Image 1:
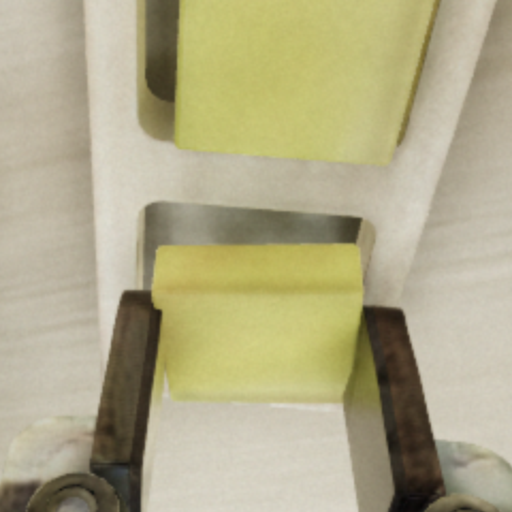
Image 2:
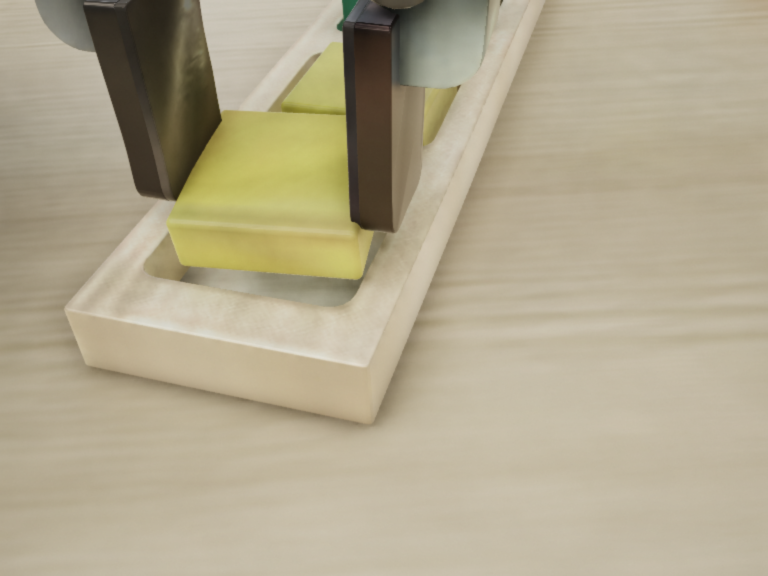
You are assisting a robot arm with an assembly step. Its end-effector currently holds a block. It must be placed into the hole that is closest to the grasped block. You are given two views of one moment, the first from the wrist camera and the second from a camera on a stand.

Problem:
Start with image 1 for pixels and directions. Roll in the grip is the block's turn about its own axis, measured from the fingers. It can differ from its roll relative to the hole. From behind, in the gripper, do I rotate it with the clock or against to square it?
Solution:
with
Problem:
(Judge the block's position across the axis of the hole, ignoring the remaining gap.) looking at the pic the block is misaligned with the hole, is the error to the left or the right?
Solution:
to the right
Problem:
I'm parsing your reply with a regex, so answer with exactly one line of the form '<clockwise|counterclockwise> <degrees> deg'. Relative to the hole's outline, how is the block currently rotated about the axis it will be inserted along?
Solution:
counterclockwise 7 deg
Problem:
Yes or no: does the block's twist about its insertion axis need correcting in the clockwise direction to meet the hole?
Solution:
Yes
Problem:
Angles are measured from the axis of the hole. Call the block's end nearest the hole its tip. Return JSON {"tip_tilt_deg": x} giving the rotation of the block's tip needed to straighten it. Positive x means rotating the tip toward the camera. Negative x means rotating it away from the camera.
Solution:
{"tip_tilt_deg": -7}
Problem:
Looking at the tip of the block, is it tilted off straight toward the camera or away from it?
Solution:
Toward
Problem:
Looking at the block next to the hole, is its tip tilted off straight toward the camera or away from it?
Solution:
Its tip is tilted off toward the camera.
